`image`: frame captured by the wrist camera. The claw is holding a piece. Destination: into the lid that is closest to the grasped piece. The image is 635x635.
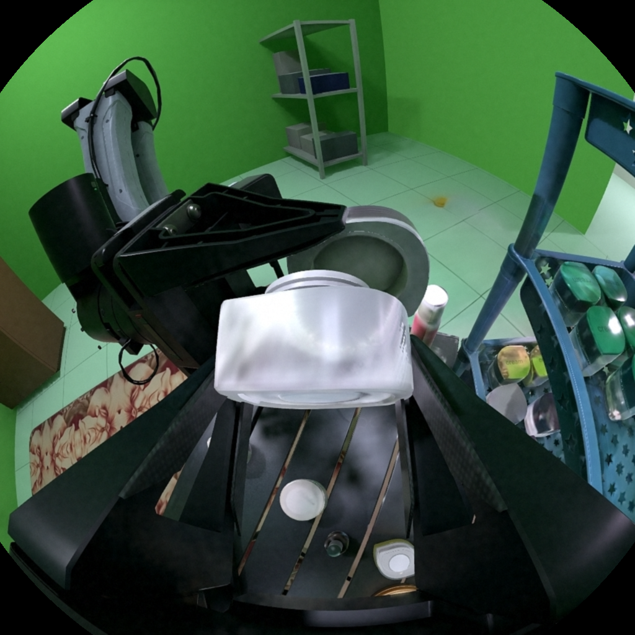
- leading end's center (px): [318, 300]
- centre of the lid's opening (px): [359, 278]
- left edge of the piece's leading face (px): [265, 302]
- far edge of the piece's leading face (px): [319, 322]
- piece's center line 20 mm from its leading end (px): [318, 359]
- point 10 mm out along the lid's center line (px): [359, 295]
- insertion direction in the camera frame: [0.10, -0.72, 0.69]
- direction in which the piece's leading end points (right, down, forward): [0.00, -0.91, 0.41]
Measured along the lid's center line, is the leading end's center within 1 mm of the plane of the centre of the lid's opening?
no
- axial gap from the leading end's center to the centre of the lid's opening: 1.74 cm
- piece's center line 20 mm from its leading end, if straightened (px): [311, 348]
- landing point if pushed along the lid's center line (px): [322, 269]
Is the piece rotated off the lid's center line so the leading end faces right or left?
left
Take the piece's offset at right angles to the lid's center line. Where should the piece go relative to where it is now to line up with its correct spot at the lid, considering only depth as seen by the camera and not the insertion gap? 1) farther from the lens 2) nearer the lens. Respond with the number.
1
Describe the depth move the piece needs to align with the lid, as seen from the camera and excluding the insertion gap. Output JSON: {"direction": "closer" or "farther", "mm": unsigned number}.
{"direction": "farther", "mm": 3.4}
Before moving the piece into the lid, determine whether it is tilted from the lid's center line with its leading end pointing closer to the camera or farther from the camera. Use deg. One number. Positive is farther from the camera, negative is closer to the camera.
-19.5
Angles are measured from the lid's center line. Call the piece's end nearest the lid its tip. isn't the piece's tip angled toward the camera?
yes
